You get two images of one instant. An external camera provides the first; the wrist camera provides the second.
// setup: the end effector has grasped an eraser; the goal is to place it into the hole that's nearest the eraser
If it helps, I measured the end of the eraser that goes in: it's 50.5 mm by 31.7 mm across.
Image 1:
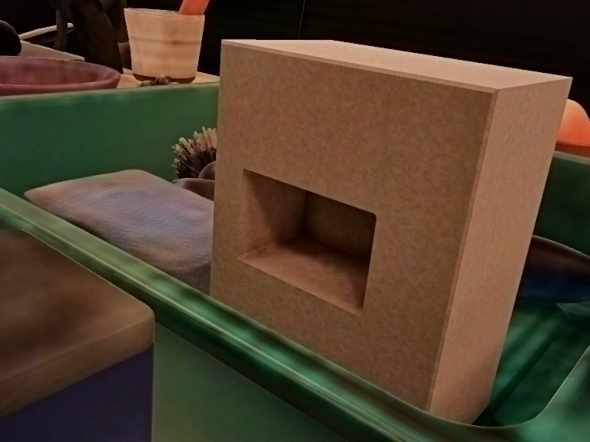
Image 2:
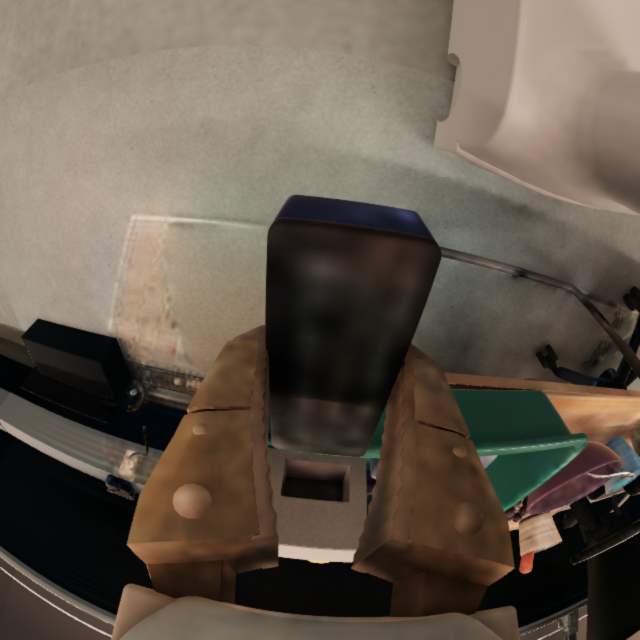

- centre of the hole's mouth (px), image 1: (299, 239)
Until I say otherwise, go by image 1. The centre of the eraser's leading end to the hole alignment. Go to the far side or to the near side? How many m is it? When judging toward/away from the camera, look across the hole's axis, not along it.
0.004 m to the far side
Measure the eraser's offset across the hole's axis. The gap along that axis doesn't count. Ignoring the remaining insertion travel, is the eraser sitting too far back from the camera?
No.
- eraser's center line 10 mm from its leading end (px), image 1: (39, 349)
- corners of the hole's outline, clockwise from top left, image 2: (285, 458), (350, 465), (349, 502), (280, 495)
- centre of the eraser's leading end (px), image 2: (319, 430)
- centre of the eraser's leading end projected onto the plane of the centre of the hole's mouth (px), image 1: (311, 240)
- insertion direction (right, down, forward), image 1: [0.64, -0.22, 0.74]
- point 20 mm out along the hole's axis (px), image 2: (319, 469)
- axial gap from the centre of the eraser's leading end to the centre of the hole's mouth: 0.076 m
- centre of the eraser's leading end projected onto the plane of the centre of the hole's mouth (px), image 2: (310, 481)
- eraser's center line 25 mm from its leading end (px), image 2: (324, 404)
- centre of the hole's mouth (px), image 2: (316, 480)
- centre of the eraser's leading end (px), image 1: (86, 331)
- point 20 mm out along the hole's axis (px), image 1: (254, 256)
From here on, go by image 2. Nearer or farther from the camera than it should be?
nearer
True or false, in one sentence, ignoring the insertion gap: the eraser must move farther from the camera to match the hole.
True, it must move farther from the camera.
